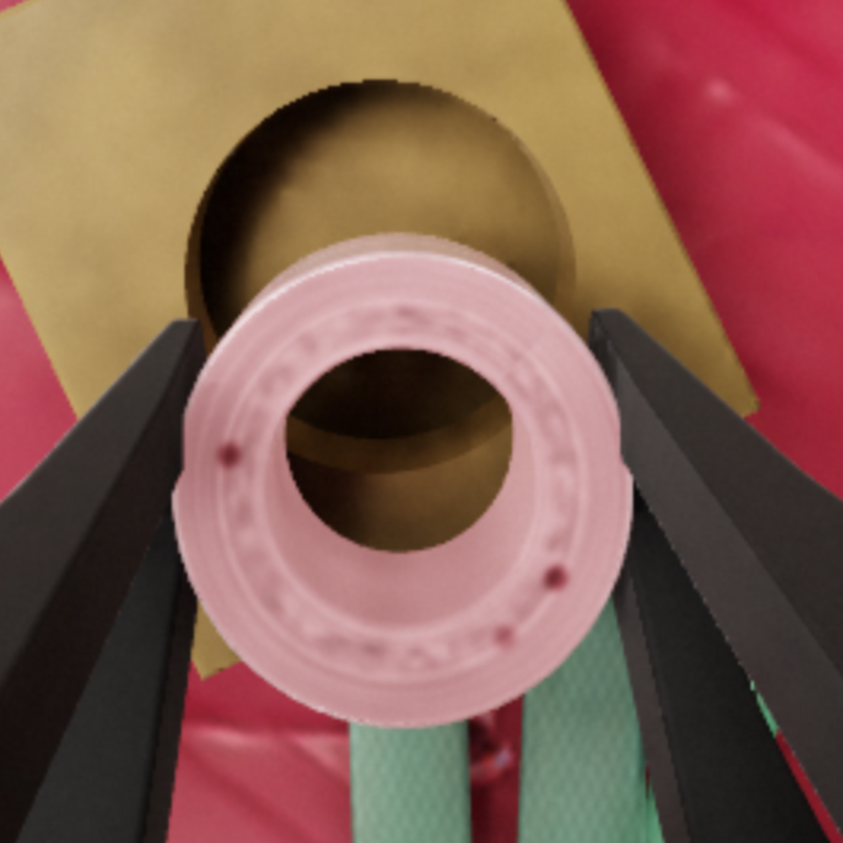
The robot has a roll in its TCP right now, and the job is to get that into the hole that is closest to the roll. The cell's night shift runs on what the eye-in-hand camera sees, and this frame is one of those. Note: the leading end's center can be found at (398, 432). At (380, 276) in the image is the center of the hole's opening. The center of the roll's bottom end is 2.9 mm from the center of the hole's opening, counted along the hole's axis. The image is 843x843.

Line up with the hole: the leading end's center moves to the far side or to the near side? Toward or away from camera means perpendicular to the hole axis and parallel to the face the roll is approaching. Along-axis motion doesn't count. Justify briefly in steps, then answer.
Leading end at (398, 432), hole at (380, 276)
Gap along the axis ≈ 2.9 mm
Pushed straight in, it lands at (397, 422)
Its miss has a component of 146.9 px to the far side
Scale that way ≈ 9.28 px/mm
Offset = 146.9 / 9.28 = 15.8 mm
Final answer: Near side
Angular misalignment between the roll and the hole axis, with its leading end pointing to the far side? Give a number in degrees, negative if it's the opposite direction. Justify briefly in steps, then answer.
If it were straight, the roll would be seen about 20° from end-on
It's seen about 16° from end-on
Its tail end leans 20 - 16 = 4° to the near side, so its leading end points to the far side
Final answer: 4
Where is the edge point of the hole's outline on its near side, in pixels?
(363, 81)
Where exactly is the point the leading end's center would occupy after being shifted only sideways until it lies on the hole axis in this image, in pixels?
(381, 282)
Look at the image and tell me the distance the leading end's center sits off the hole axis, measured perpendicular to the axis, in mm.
15.8
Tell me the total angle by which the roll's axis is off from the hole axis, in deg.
4
